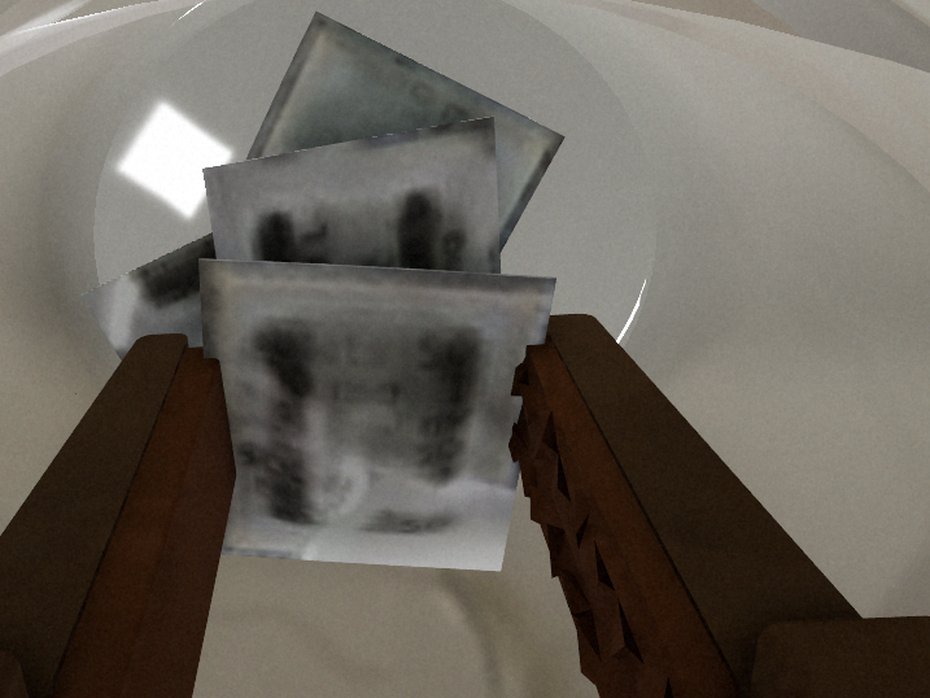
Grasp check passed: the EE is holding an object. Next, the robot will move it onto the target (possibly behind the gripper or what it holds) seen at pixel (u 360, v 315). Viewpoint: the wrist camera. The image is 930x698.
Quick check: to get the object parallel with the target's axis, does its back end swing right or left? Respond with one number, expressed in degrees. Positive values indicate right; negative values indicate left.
-1
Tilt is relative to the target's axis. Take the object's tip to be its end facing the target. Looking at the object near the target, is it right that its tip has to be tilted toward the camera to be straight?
No
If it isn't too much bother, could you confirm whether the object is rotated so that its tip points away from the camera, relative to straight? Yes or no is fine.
No
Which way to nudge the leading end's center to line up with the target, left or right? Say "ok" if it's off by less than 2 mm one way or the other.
ok
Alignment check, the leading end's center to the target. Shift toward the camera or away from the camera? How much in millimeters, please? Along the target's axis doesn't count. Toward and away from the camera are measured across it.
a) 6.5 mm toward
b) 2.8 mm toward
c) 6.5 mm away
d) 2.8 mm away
a
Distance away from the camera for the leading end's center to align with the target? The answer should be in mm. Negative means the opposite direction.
-6.5
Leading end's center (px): [366, 417]
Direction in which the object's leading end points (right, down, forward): [0.01, -0.44, 0.90]
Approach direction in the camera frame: [0.03, -0.32, 0.95]
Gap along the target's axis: 6.7 mm
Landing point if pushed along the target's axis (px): [365, 379]
